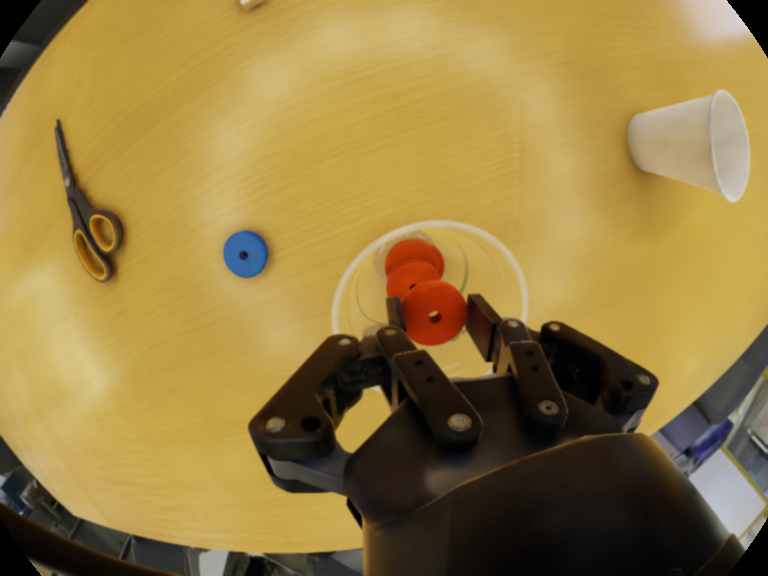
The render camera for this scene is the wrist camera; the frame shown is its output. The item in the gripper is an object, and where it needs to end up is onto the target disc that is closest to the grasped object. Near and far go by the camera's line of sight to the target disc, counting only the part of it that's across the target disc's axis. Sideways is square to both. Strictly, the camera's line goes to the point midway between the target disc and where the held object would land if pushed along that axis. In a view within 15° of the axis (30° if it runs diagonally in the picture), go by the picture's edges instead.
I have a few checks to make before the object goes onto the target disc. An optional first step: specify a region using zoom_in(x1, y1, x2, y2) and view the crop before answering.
zoom_in(370, 230, 490, 350)
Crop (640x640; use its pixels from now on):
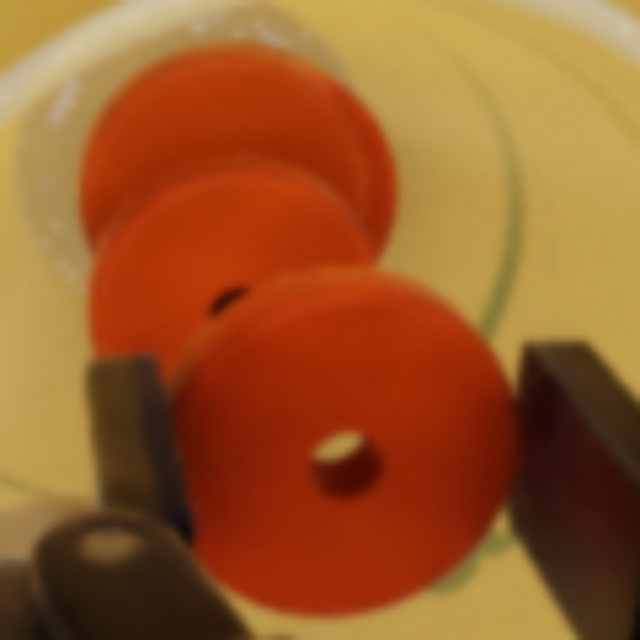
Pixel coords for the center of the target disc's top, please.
[239, 316]
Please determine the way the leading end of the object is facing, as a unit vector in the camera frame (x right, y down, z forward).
[-0.05, -0.36, 0.93]
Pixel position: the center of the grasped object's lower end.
[330, 428]
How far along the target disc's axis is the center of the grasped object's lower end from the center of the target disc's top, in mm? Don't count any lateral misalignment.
34.9 mm
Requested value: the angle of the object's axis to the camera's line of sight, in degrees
28.0 degrees
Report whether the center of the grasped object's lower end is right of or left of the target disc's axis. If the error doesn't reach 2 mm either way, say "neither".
Right
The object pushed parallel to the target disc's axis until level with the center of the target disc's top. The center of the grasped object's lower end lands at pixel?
[276, 312]
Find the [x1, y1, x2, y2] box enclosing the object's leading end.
[154, 262, 499, 579]
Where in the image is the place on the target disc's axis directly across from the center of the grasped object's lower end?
[286, 433]
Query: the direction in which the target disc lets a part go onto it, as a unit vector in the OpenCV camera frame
[-0.05, -0.35, 0.93]
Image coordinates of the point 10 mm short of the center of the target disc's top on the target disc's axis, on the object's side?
[251, 346]
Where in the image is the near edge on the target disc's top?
[181, 186]
